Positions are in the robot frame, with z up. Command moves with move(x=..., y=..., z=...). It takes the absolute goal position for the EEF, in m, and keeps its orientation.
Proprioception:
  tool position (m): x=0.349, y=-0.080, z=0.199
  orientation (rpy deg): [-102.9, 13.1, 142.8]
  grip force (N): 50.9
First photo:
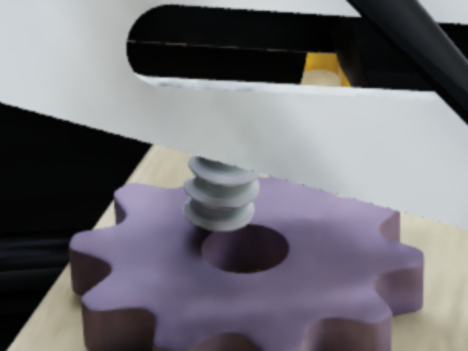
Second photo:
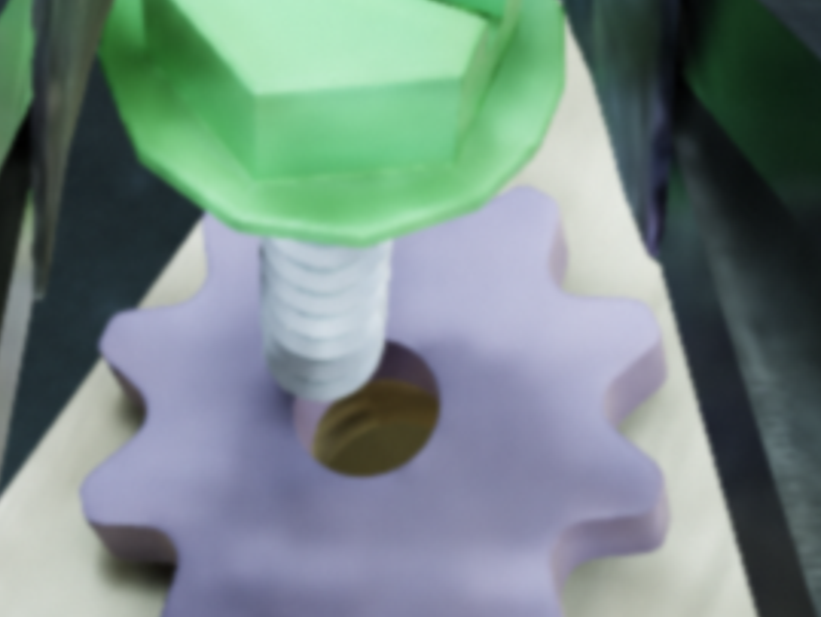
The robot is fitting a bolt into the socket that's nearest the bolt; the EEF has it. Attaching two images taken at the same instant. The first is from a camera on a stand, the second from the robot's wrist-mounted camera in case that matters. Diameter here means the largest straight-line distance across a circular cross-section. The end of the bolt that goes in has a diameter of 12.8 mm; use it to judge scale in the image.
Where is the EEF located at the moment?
x=0.349, y=-0.080, z=0.199
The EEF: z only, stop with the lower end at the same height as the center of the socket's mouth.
move(x=0.349, y=-0.080, z=0.195)
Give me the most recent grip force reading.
50.9 N
